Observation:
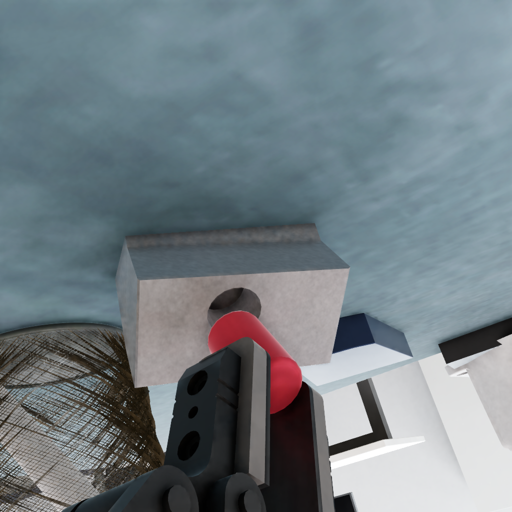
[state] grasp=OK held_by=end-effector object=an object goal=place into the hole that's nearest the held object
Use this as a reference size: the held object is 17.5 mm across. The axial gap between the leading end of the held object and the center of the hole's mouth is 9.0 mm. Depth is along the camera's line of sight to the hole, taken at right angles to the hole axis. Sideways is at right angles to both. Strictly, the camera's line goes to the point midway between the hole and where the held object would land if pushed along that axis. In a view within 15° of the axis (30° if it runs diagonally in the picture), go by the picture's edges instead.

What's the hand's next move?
Swing the object's rear end 5° to the left, pivoting on its leading end. Shift the object 3.8 mm to the right. Then push it straight in.
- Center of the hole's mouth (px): [234, 312]
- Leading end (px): [233, 334]
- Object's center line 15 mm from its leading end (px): [253, 360]
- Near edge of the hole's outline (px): [223, 292]
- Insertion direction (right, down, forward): [-0.34, -0.42, 0.84]
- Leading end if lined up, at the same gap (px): [243, 327]
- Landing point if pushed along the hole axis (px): [225, 319]
